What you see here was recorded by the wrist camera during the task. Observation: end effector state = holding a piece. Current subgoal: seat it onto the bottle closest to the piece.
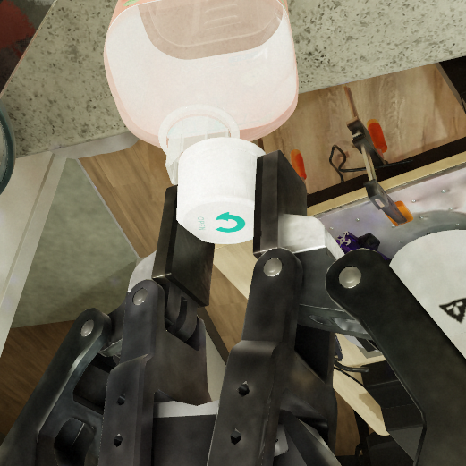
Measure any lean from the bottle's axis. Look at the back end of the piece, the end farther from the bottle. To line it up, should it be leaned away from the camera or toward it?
Toward it

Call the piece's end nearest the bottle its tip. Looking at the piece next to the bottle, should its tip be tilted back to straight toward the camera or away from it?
Its tip should be tilted back away from the camera.

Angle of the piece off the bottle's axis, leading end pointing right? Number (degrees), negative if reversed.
0

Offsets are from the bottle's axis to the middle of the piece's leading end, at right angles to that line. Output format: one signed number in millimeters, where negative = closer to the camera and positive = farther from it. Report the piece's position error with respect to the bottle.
-10.7

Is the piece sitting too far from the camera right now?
No

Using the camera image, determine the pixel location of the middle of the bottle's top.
(199, 171)

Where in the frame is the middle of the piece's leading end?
(223, 165)

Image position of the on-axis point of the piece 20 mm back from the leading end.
(222, 215)

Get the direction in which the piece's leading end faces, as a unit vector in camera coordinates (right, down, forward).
[0.06, -0.80, 0.59]

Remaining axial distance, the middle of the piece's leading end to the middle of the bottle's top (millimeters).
8.1 mm

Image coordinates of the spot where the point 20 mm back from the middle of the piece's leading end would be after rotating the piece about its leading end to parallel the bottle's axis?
(223, 208)

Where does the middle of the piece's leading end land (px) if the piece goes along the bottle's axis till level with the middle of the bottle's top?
(223, 149)
